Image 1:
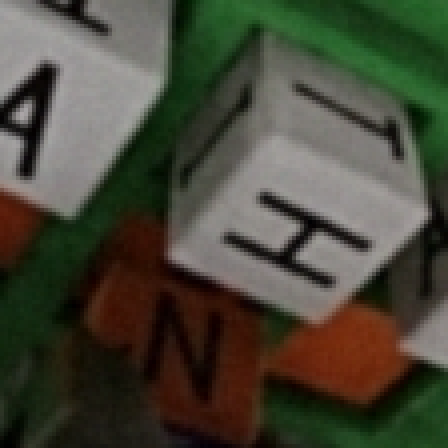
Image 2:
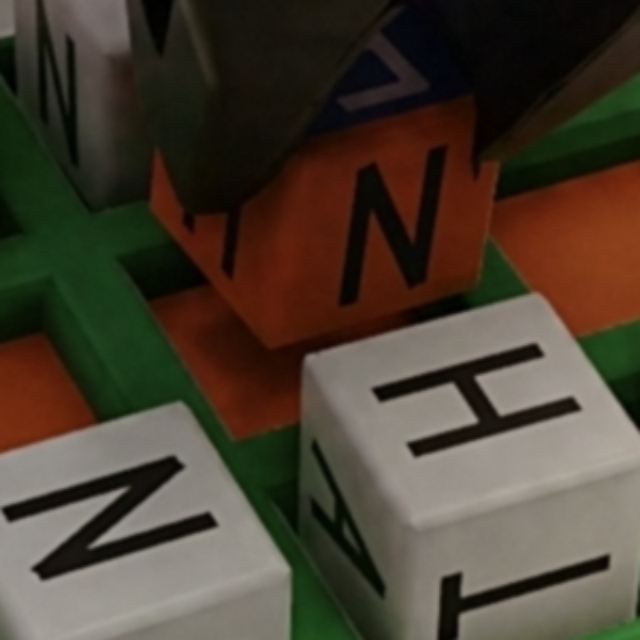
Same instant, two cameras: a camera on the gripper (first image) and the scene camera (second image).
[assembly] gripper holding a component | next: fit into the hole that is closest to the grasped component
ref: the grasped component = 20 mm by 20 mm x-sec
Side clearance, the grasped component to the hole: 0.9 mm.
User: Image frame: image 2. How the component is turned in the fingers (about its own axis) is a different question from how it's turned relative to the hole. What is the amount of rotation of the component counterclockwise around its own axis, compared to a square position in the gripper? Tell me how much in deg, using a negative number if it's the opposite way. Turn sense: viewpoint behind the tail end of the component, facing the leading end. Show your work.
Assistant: Across its leading end, its midline runs from (203, 284) to (418, 222)
Square in the fingers, that would run from (192, 266) to (430, 239)
So it's rolled about 13° counterclockwise
Final answer: 13

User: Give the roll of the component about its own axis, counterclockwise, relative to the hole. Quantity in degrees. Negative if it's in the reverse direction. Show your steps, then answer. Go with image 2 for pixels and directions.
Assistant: Across its leading end, its midline runs from (203, 284) to (418, 222)
Matched to the hole, that would run from (197, 276) to (424, 229)
So it's rolled about 6° counterclockwise
Final answer: 6

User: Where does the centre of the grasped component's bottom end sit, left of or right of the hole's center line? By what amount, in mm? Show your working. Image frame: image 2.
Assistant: Leading end at (312, 252), hole at (306, 306)
Gap along the axis ≈ 5.9 mm
Pushed straight in, it lands at (311, 308)
Its miss has a component of 4.8 px right
Scale that way ≈ 12.38 px/mm
Offset = 4.8 / 12.38 = 0.4 mm
Final answer: right, 0.4 mm

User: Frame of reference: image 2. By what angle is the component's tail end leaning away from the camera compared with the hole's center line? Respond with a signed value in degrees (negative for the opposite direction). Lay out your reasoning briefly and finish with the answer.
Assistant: Leading end at (312, 252)
10 mm back along its center line: (326, 153)
If it were straight, that would be at (315, 155)
The difference has a component of 3.4 px away from the camera
At about 8.16 px/mm, that's 3.4 / 8.16 = 0.4 mm
Its tail end leans asin(0.4 / 10) = 2° that way, so its leading end points towards the camera
Final answer: 2

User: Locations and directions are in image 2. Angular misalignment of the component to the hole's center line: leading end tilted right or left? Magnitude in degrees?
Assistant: left, 5 degrees

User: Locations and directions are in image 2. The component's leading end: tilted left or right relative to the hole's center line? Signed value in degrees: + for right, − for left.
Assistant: -5

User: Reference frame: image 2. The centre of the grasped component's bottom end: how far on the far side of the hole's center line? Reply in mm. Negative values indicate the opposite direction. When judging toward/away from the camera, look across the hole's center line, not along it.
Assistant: -0.2
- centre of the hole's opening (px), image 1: (166, 301)
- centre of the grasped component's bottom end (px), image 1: (163, 333)
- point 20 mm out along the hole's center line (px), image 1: (156, 427)
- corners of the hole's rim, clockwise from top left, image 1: (125, 209), (292, 279), (200, 378), (47, 320)
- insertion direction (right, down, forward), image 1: [0.06, -0.57, 0.82]
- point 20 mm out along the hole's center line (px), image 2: (311, 112)
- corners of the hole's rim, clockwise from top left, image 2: (116, 256), (374, 183), (501, 356), (232, 438)
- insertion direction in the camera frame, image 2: [-0.02, 0.73, 0.68]
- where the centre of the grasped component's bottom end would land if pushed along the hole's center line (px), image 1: (165, 299)
